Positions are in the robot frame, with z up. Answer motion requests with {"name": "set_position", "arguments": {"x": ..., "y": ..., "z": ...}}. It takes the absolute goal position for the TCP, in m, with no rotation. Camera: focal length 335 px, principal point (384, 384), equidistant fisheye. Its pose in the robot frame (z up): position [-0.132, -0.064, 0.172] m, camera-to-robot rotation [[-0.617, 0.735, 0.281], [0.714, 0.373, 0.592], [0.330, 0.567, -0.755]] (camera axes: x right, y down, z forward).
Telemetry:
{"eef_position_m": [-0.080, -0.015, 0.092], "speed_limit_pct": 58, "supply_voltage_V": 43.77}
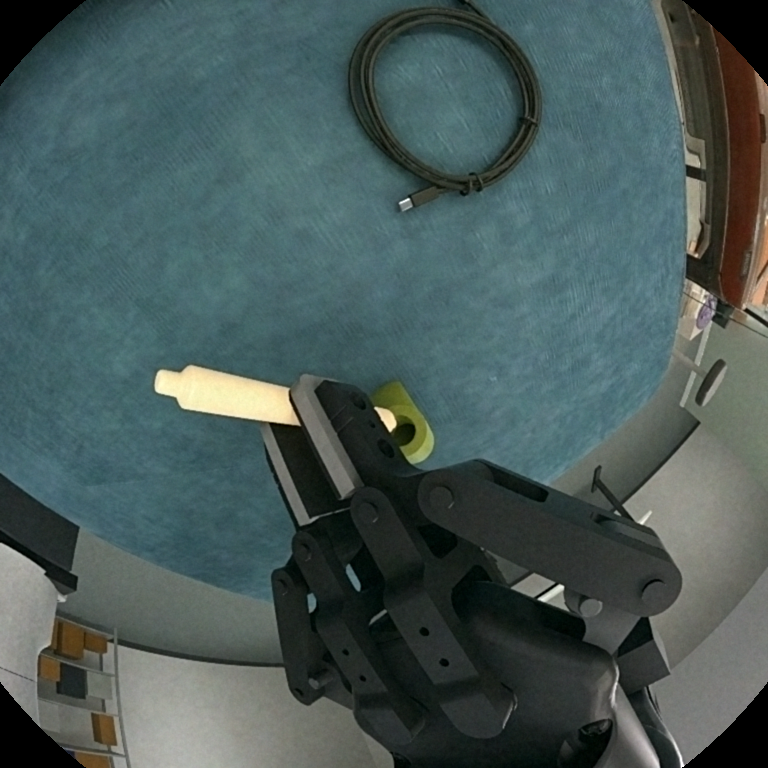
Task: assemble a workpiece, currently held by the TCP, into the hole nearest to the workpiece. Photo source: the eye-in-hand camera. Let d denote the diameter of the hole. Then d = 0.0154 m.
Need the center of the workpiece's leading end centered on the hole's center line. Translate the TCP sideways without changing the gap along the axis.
{"name": "set_position", "arguments": {"x": -0.080, "y": -0.015, "z": 0.092}}
